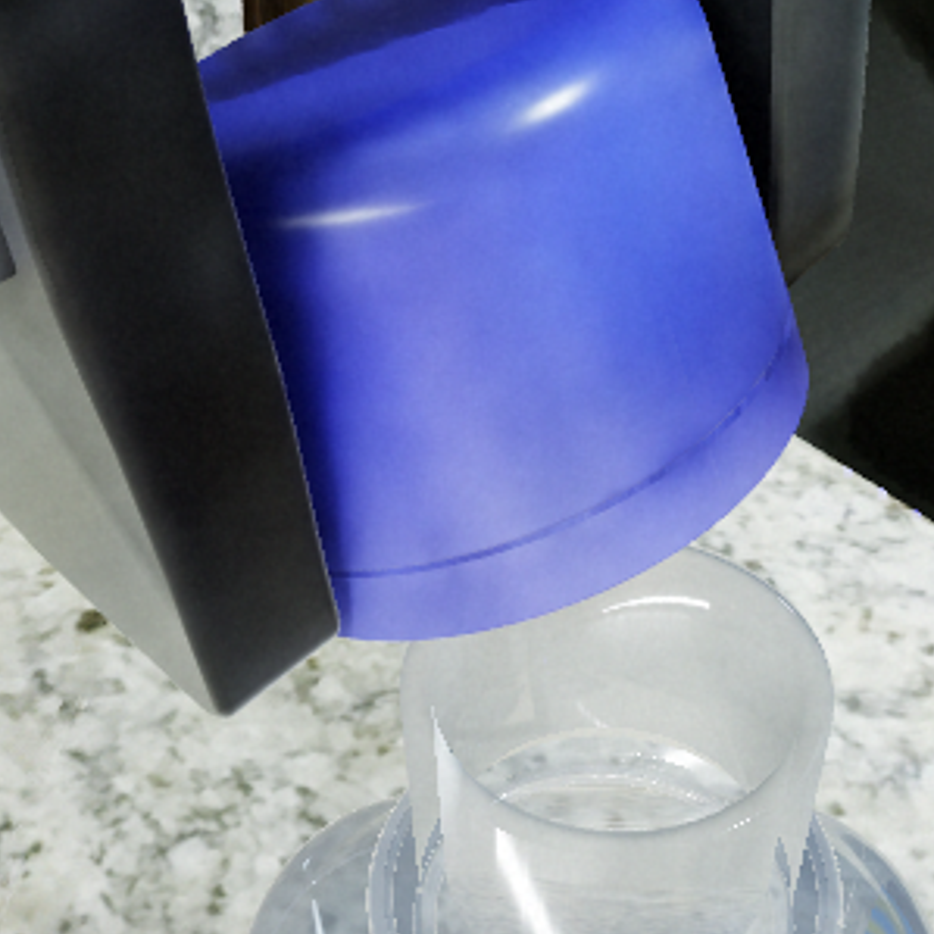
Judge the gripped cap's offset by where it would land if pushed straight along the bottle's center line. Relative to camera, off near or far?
Far

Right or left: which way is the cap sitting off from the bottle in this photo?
left

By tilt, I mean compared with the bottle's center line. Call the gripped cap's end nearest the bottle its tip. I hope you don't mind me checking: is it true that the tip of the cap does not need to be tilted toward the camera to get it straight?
Yes

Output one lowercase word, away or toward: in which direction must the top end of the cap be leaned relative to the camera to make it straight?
toward

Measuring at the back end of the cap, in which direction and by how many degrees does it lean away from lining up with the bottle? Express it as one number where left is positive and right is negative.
+18.7°
